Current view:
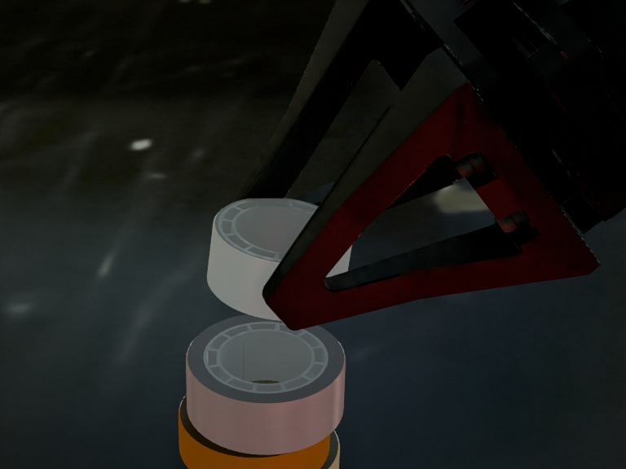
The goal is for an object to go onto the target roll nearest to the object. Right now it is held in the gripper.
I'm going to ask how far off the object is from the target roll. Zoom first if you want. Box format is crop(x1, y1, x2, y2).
crop(90, 99, 460, 469)
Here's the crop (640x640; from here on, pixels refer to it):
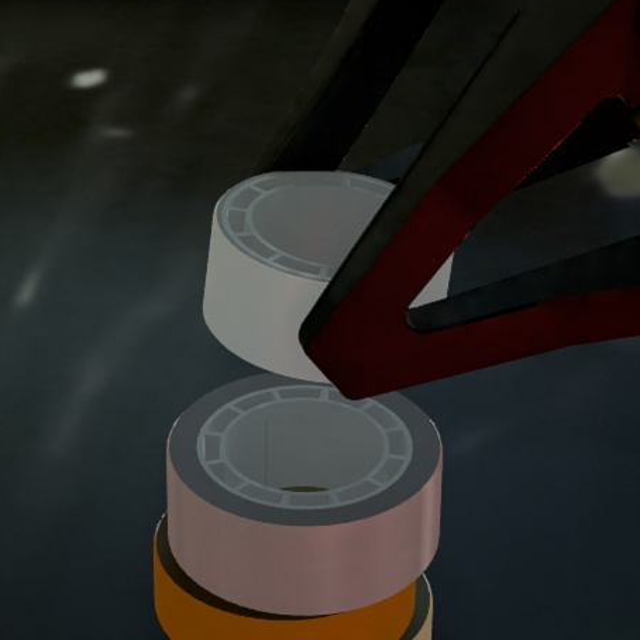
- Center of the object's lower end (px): [321, 321]
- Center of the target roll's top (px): [304, 445]
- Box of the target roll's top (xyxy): [166, 368, 442, 528]
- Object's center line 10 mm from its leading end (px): [329, 265]
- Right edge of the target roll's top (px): [443, 446]
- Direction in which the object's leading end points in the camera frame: [-0.13, 0.87, 0.47]
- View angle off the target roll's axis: 55°
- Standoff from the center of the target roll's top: 25.1 mm
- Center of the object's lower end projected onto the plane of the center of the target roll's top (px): [319, 454]
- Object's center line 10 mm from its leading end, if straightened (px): [322, 265]
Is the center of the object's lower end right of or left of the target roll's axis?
Right
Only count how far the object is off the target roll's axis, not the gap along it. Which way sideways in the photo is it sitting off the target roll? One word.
right
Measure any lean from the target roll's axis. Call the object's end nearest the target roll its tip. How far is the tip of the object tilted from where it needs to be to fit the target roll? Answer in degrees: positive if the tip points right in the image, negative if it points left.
-6°
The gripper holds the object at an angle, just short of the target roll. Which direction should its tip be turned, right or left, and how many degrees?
Right, 6 degrees
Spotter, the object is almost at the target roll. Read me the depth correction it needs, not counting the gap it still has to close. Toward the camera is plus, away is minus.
-2.5 mm
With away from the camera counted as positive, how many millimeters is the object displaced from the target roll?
-2.5 mm
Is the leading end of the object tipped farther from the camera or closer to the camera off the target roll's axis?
Closer
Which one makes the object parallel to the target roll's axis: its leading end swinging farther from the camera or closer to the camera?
Farther
